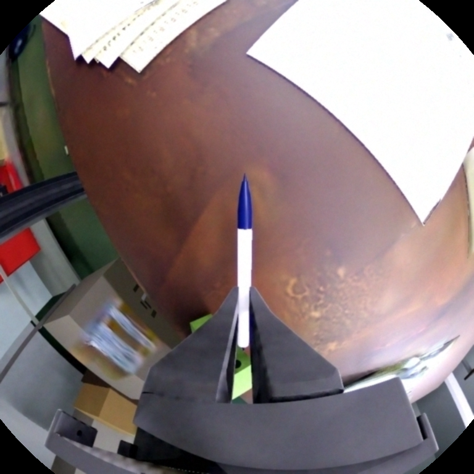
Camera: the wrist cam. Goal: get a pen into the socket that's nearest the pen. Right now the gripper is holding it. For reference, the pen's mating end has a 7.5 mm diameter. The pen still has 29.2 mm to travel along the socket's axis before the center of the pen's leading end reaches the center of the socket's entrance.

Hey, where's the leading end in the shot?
(243, 343)
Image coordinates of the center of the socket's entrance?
(235, 363)
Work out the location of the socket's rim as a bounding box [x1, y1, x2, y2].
[230, 359, 241, 368]
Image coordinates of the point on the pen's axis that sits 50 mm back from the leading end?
(244, 279)
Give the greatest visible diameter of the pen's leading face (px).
11 px
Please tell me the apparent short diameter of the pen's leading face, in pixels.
7 px
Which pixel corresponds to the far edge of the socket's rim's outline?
(235, 359)
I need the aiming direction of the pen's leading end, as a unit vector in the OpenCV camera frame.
[0.00, 0.97, 0.25]
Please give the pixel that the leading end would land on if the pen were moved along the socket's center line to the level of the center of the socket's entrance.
(242, 364)
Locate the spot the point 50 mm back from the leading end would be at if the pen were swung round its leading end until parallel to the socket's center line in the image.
(244, 288)
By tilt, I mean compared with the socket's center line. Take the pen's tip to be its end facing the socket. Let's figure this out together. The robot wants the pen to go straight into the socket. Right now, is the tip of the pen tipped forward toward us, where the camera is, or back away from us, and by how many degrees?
Forward toward us, 11 degrees.
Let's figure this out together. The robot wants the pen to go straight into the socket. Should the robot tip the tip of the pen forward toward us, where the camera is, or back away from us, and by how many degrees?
Back away from us, 11 degrees.
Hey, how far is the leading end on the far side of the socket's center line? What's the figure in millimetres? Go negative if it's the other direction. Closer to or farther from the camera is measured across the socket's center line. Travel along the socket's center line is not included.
0
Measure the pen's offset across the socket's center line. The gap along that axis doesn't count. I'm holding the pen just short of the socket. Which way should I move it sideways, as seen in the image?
Left.
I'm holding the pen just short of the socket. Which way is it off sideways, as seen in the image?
Right.
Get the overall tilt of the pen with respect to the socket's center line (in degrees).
11°
